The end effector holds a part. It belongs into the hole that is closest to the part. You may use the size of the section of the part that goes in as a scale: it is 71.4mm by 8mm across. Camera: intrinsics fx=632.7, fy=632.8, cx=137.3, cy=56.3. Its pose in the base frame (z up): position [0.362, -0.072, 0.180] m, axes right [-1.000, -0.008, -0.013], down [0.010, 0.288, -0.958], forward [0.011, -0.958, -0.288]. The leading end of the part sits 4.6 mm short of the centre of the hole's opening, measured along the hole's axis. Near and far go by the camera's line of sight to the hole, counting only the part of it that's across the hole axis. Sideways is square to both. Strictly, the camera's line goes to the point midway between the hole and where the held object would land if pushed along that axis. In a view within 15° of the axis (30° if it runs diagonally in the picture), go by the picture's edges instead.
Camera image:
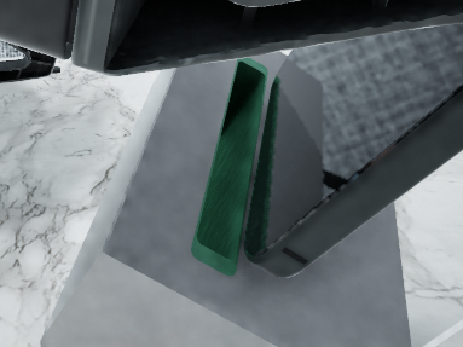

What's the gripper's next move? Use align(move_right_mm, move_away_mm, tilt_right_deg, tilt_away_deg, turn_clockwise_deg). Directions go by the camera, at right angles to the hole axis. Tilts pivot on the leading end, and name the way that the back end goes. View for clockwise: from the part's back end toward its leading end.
align(-9.2, 5.2, -5, 2, 1)

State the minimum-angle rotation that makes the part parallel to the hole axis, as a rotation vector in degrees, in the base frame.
[4, 3, 1]

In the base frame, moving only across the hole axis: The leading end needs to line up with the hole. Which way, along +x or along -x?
+x

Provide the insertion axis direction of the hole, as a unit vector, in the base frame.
[0.42, -0.32, -0.85]
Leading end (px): [270, 163]
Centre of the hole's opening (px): [237, 141]
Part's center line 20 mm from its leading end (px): [323, 112]
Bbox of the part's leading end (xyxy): [237, 82, 293, 276]
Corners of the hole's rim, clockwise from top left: [239, 59], [266, 74], [235, 262], [195, 241]
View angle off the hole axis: 55°
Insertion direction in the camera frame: [-0.41, 0.72, 0.56]
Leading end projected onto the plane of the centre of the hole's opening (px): [259, 176]
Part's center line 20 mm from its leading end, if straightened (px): [318, 106]
